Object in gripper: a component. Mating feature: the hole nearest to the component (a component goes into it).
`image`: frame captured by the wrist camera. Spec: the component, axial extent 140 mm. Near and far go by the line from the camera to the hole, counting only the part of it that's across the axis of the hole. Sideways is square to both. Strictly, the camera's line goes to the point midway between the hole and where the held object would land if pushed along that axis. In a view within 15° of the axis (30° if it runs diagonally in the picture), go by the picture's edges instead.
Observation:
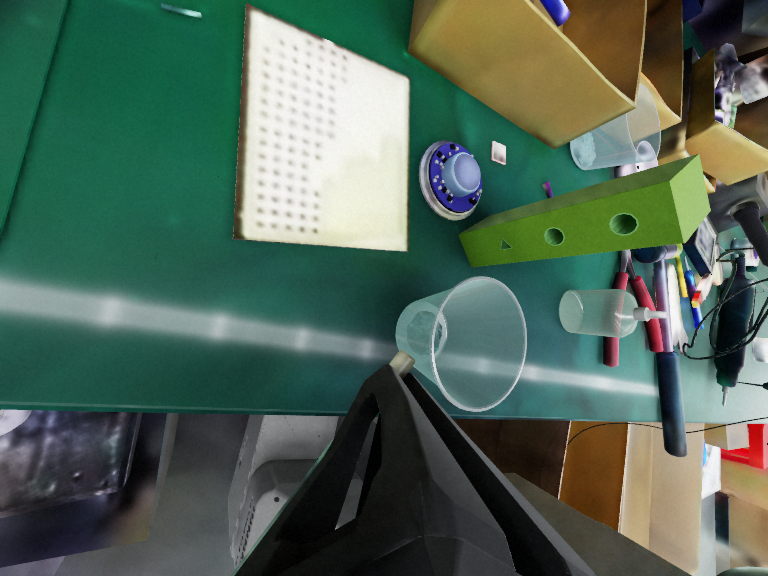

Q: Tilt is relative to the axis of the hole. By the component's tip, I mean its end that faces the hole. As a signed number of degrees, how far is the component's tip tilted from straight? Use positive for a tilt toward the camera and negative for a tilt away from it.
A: +20°
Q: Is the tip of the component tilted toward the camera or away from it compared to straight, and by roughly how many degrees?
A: Toward the camera, 20°
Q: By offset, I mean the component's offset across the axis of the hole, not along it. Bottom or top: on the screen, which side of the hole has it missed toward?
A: bottom
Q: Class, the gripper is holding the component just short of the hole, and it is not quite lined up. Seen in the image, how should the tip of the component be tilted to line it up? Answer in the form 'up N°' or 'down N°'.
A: down 15°
